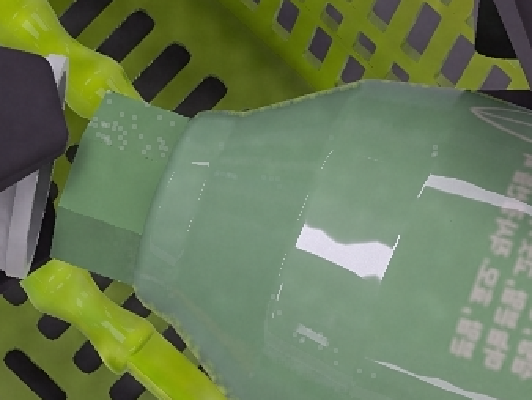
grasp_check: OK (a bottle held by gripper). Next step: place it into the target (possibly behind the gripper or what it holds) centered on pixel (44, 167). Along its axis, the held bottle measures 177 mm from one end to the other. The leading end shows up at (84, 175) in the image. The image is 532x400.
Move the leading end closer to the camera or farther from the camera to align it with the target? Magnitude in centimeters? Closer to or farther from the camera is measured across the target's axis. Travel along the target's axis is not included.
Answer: Can't tell exactly from this view: somewhere between 1.1 cm closer and 0.7 cm farther. I'd look again from closer, or from another side.
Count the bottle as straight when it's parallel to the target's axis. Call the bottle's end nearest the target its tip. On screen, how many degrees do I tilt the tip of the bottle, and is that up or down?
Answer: 8°, down
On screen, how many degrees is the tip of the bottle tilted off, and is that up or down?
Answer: 8°, up
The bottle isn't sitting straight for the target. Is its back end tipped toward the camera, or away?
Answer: Toward
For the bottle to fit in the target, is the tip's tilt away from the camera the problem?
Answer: Yes
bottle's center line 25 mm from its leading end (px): (249, 232)
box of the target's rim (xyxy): [25, 69, 64, 264]
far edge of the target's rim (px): (49, 168)
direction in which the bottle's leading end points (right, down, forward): [-0.93, -0.32, 0.19]
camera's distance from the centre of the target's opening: 55.1 cm
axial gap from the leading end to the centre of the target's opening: 0.6 cm
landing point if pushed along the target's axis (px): (44, 167)
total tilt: 11°
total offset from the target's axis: 0.0 cm
